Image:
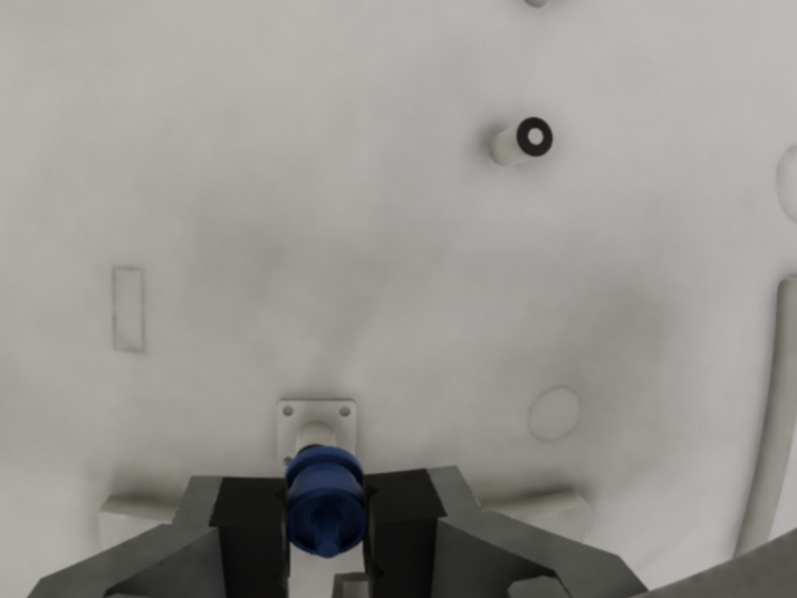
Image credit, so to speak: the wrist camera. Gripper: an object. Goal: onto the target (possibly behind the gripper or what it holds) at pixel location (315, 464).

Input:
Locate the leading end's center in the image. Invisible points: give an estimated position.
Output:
x=324, y=480
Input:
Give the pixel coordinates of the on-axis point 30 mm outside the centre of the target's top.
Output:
x=314, y=543
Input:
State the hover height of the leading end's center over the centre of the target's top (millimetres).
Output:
10.3
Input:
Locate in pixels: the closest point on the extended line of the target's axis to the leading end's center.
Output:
x=315, y=486
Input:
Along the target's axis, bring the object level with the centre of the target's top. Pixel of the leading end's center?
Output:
x=323, y=457
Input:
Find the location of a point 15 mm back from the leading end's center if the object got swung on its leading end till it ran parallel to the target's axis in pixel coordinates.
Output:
x=324, y=520
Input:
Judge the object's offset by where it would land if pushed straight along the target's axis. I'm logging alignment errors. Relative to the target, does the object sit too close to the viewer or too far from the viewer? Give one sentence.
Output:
It sits too close to the viewer.
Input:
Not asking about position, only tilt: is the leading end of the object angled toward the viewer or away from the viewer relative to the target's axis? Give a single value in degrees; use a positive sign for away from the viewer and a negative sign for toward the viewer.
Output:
-3
